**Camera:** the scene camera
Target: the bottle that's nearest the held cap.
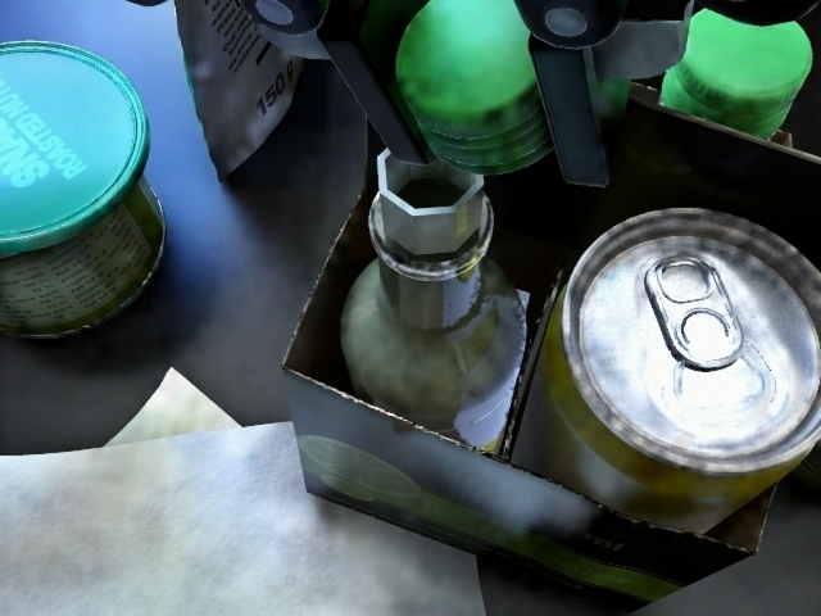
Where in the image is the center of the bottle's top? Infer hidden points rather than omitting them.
(430,169)

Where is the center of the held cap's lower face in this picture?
(500,109)

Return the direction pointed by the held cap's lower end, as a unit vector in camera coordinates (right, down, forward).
[0.31, 0.33, 0.89]

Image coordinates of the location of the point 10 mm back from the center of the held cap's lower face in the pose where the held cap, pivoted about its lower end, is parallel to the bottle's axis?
(504,66)

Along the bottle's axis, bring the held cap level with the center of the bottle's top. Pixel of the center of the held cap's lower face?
(493,178)

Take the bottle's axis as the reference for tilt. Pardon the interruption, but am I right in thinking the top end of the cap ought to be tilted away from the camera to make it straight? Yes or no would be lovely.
Yes

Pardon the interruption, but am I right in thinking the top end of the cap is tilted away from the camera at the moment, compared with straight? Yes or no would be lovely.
No

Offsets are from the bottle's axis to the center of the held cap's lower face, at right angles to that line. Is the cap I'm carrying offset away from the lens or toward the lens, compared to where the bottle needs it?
It's offset toward the lens.

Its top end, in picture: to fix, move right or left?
right

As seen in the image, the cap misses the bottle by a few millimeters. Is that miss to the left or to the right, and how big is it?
To the right, 12 mm

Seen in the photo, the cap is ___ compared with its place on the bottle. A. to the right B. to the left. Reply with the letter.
A
